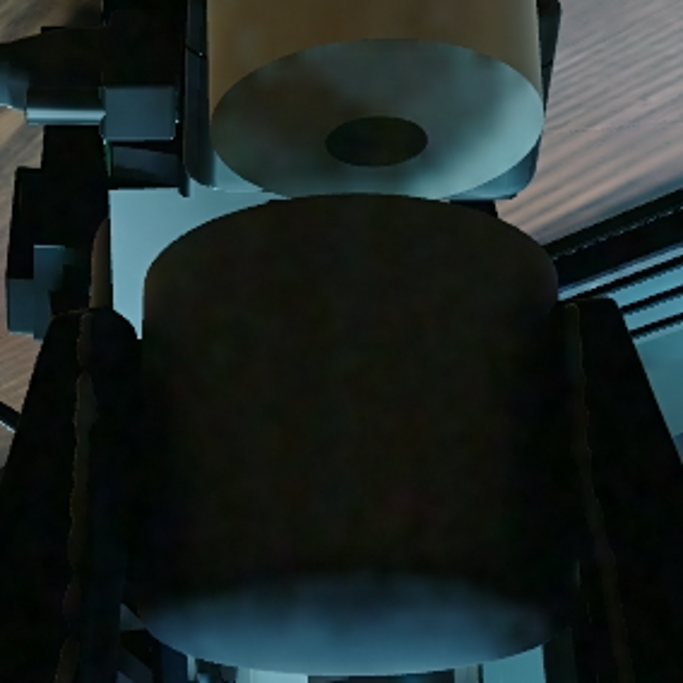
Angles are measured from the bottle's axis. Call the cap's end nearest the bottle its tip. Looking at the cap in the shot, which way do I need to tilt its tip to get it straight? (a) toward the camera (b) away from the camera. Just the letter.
a

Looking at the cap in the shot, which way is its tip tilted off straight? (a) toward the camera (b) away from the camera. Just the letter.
b

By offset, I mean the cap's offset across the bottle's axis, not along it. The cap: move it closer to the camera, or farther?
Closer

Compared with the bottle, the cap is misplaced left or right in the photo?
Left
